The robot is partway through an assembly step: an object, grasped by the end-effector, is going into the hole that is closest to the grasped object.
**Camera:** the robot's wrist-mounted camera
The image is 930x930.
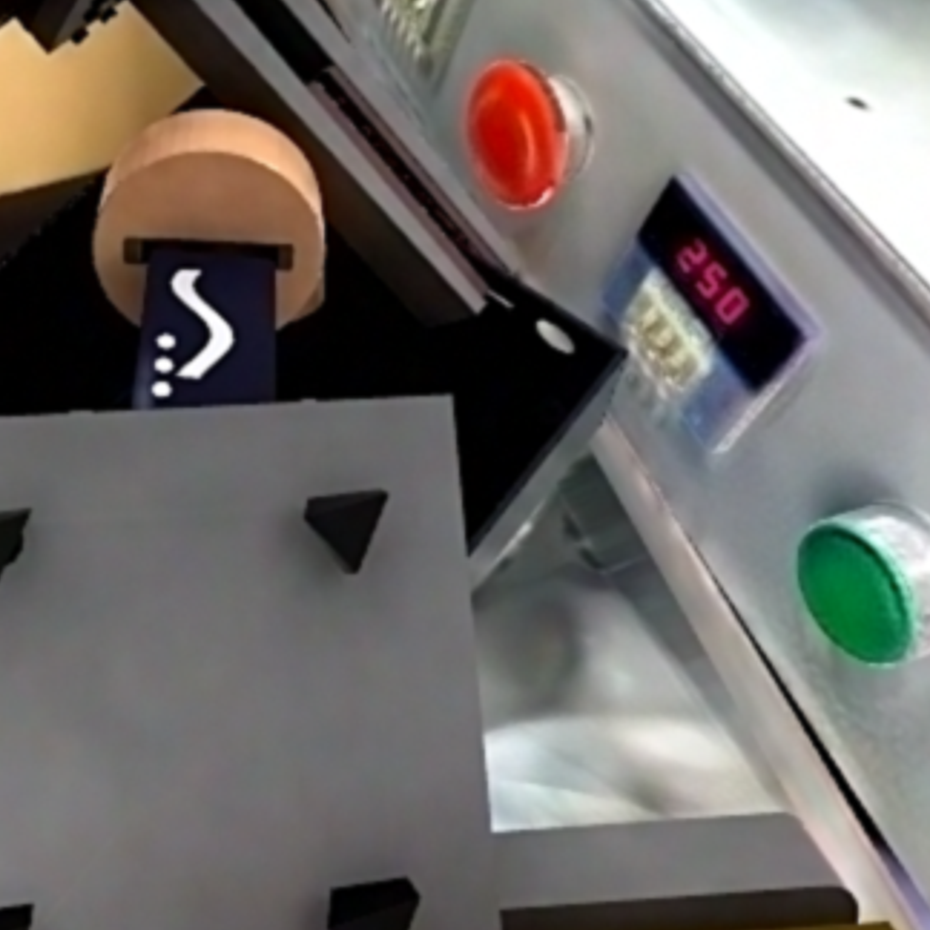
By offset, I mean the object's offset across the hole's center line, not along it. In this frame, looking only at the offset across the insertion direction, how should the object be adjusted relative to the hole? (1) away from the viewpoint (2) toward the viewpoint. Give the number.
1
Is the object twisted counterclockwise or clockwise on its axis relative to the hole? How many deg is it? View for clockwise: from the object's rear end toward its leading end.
Clockwise, 4 degrees
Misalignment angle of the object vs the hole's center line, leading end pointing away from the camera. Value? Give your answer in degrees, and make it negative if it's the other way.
-13
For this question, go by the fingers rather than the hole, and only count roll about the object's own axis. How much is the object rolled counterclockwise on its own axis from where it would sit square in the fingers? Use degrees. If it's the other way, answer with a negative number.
-7
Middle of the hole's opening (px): (208, 253)
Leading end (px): (212, 256)
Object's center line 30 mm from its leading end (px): (205, 387)
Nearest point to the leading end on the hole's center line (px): (207, 264)
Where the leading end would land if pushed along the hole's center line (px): (213, 245)
